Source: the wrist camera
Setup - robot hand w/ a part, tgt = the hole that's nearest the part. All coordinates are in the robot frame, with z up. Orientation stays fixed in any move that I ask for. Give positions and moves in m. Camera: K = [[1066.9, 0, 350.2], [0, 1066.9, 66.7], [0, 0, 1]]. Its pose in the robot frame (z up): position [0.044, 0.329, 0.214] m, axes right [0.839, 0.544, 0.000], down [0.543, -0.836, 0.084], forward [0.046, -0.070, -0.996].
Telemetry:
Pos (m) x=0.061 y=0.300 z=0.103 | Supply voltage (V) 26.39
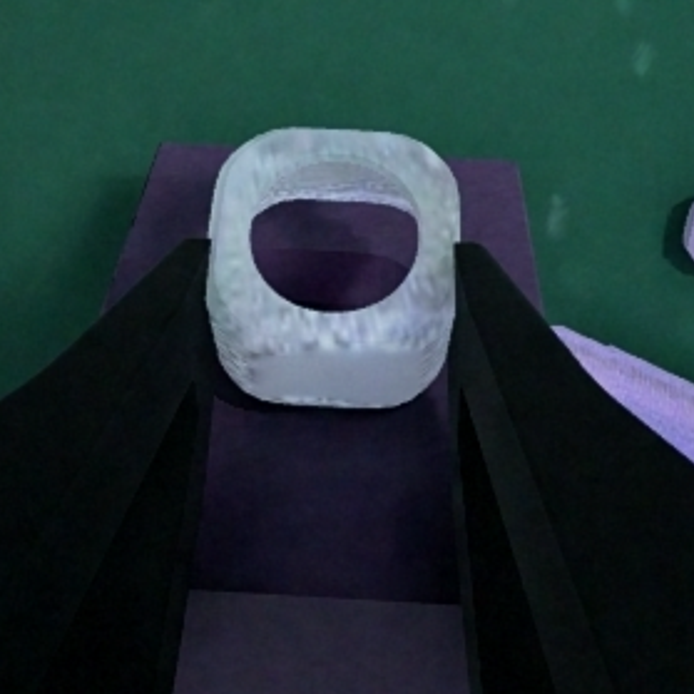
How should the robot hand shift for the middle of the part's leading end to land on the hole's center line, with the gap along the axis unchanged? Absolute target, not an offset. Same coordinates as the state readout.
x=0.058 y=0.301 z=0.097

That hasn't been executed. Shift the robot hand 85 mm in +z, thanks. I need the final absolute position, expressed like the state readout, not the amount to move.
x=0.061 y=0.300 z=0.188
